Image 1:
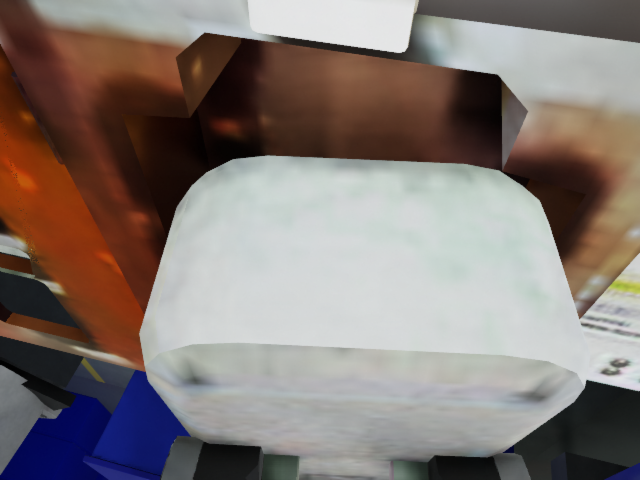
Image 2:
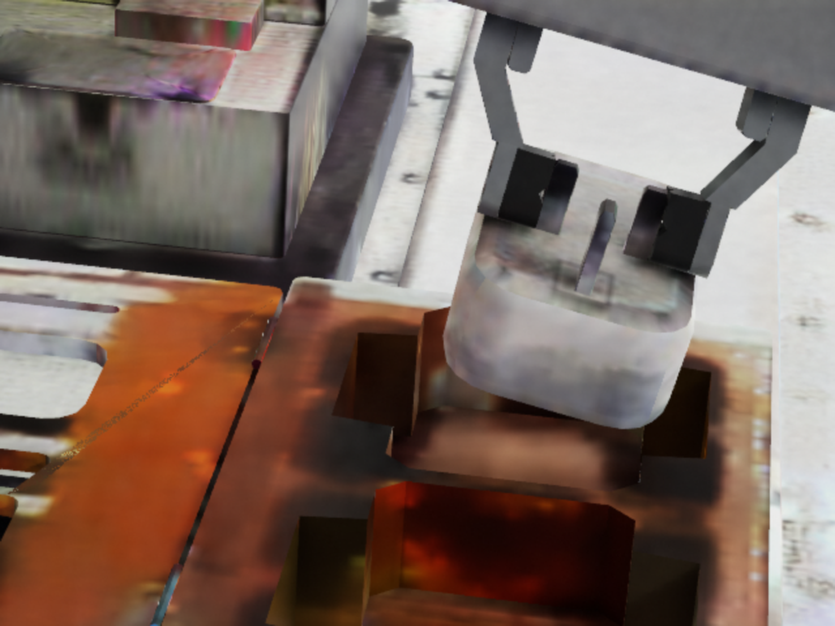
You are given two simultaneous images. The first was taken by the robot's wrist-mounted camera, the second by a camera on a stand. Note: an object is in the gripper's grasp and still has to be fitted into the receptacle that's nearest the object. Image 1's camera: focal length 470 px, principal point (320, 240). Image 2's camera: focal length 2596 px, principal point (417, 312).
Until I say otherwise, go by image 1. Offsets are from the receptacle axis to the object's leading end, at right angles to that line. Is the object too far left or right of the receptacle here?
right
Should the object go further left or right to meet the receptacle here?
left
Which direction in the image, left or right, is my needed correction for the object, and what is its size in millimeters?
Left, 6.4 mm
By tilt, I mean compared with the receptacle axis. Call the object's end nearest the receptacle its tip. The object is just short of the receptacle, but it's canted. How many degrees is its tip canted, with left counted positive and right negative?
+11°
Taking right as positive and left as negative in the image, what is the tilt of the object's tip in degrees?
-11°
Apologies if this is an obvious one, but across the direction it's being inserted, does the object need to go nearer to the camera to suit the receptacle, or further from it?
further
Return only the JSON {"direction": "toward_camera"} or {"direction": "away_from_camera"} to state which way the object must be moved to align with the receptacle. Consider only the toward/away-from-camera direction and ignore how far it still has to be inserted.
{"direction": "away_from_camera"}
